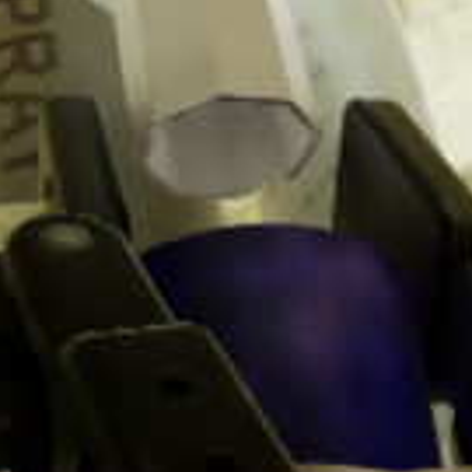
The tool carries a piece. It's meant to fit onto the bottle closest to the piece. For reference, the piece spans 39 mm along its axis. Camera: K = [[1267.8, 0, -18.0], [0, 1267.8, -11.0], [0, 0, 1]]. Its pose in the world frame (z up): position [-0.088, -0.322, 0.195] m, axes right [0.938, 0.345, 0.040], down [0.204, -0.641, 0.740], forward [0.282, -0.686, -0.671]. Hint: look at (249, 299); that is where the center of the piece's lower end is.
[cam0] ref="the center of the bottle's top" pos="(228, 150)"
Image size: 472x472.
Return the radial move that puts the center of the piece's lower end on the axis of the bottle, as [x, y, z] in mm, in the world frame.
[0.7, 1.0, 0.0]
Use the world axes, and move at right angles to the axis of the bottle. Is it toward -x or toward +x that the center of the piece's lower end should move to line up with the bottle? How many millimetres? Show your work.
Move to the right ≈ 1.1 mm, along [0.82, 0.57, 0.00]
Move away from the viewer ≈ -0.5 mm, along [0.57, -0.82, 0.00]
x: 1.1 × 0.82 + -0.5 × 0.57 = 0.6 mm
=> +x, 0.6 mm
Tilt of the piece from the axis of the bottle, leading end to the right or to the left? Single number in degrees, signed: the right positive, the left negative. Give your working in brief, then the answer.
Leading end at (249, 299)
10 mm back along its center line: (260, 380)
If it were straight, that would be at (265, 380)
The difference has a component of 5.2 px to the left
At about 9.07 px/mm, that's 5.2 / 9.07 = 0.6 mm
Its rear end leans asin(0.6 / 10) = 3° that way, so its leading end points to the right
=> 3
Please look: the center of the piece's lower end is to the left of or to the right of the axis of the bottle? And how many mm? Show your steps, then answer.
Leading end at (249, 299), bottle at (228, 150)
Gap along the axis ≈ 20.6 mm
Pushed straight on, it lands at (220, 153)
Its miss has a component of 8.9 px to the left
Scale that way ≈ 7.93 px/mm
Offset = 8.9 / 7.93 = 1.1 mm
=> Left, 1.1 mm
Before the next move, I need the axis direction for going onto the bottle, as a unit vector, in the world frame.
[0.00, 0.00, -1.00]
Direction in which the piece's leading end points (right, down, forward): [0.01, -0.75, 0.66]
